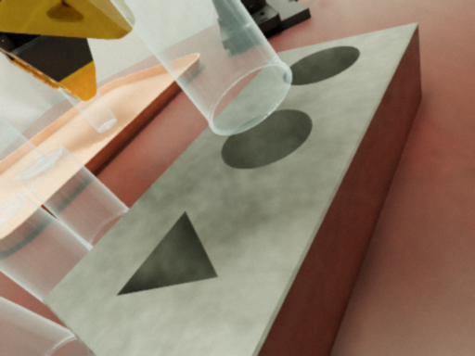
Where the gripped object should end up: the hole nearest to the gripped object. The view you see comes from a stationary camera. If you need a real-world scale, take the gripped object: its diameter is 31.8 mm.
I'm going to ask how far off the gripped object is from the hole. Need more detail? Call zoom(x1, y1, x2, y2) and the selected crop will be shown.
zoom(140, 0, 410, 270)
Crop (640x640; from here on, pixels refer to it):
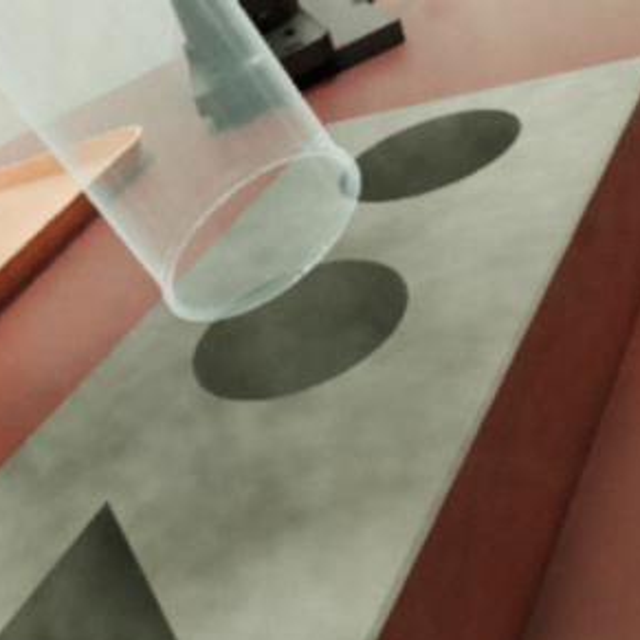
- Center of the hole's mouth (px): (294, 324)
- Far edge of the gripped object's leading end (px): (235, 188)
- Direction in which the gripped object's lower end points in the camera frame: [0.56, 0.55, 0.62]

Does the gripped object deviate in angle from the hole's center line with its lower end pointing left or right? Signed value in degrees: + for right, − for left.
12

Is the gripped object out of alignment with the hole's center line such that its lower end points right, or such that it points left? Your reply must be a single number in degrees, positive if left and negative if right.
-12

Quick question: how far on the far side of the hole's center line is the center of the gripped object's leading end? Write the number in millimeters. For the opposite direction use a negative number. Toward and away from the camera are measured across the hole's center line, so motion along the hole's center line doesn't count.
0.1
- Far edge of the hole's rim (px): (275, 278)
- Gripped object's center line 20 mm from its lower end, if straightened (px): (196, 92)
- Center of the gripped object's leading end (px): (257, 234)
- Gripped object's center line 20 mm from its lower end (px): (169, 116)

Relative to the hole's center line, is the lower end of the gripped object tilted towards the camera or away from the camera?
Away

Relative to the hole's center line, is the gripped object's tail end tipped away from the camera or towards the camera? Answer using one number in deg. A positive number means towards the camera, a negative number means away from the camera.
7
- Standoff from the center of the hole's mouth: 15.5 mm
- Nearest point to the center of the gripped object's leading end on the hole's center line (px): (256, 235)
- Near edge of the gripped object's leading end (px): (286, 292)
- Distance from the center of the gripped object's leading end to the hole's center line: 0.2 mm
